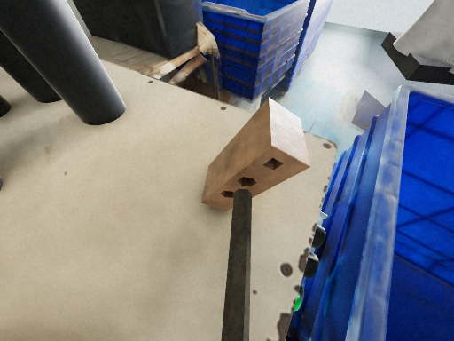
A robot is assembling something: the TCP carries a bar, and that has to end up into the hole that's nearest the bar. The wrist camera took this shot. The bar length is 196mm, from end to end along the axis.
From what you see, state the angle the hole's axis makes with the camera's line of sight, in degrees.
58.9
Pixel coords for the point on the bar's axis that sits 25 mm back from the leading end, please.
[240, 238]
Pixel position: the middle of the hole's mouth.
[247, 181]
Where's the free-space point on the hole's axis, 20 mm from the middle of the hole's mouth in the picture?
[245, 211]
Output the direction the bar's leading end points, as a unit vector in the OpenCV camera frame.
[0.10, -0.81, 0.57]
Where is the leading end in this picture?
[243, 193]
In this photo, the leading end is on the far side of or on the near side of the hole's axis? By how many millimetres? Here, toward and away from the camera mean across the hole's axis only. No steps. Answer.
8.2 mm to the near side
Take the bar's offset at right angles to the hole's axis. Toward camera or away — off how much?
8.2 mm toward the camera.
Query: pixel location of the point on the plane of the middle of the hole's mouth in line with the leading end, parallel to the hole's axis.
[244, 174]
